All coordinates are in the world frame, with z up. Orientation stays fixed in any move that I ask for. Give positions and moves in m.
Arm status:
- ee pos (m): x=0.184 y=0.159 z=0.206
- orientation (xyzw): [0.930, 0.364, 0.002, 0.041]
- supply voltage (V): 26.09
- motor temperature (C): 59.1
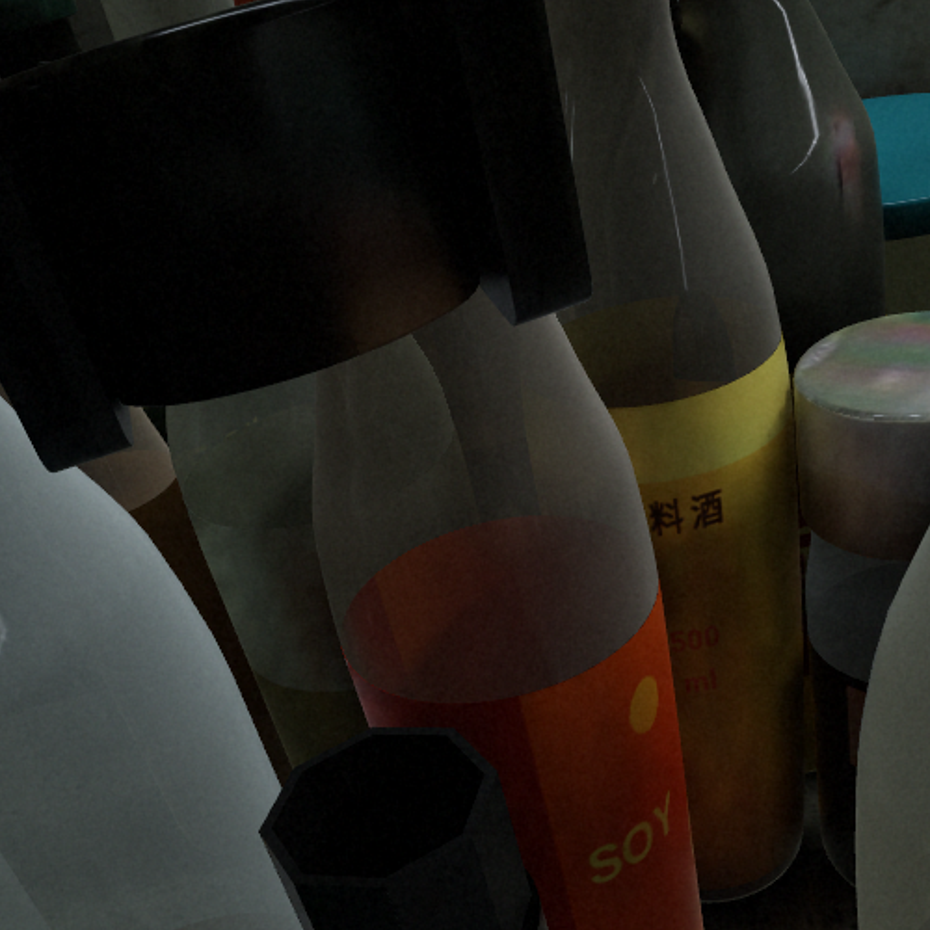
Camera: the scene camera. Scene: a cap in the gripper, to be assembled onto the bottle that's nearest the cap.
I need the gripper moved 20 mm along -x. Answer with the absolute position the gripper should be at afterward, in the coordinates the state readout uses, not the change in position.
x=0.164 y=0.159 z=0.206
